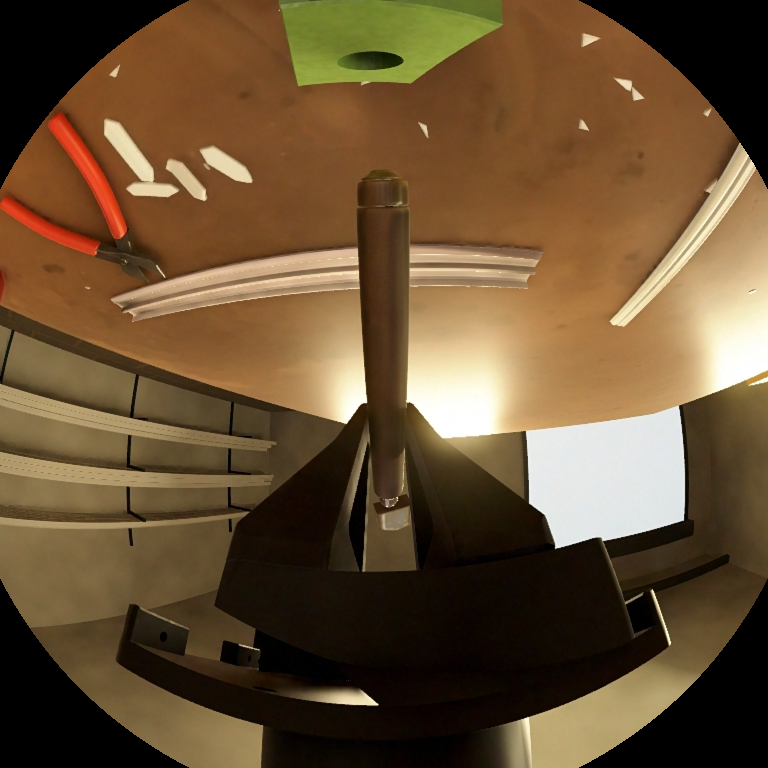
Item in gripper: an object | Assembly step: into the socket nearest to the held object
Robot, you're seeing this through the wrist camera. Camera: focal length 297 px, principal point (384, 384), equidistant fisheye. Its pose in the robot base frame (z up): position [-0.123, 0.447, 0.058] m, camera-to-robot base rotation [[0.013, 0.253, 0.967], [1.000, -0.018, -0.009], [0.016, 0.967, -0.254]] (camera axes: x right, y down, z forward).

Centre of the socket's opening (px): (370, 61)
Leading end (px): (382, 170)
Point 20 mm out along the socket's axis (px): (372, 131)
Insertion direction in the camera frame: [-0.02, -0.74, -0.67]
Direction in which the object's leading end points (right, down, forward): [-0.02, -0.81, -0.58]
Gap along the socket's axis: 30.4 mm
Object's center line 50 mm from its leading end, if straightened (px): (385, 329)
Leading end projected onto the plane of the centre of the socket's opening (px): (379, 65)
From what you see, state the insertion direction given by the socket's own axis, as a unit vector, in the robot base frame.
[-0.84, 0.00, -0.55]
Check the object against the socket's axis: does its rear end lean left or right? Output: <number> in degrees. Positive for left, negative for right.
0
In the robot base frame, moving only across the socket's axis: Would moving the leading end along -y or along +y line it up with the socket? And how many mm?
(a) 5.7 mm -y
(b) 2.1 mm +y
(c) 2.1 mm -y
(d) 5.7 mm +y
c
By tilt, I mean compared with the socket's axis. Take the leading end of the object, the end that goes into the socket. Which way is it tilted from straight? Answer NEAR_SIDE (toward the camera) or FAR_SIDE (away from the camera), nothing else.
FAR_SIDE
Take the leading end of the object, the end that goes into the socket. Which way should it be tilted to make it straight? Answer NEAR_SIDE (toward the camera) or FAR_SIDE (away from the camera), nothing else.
NEAR_SIDE
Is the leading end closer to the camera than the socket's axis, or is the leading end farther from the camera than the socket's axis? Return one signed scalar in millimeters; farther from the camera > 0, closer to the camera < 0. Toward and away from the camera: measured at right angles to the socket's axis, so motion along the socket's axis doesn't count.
3.8
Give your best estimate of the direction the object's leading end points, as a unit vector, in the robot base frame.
[-0.77, 0.00, -0.64]
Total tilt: 6°
